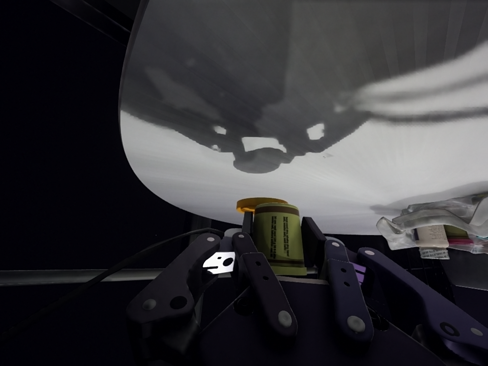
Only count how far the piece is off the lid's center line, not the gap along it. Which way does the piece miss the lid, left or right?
right
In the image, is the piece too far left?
No
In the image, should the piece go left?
Yes
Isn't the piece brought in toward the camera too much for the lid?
Yes
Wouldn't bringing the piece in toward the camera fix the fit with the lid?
No
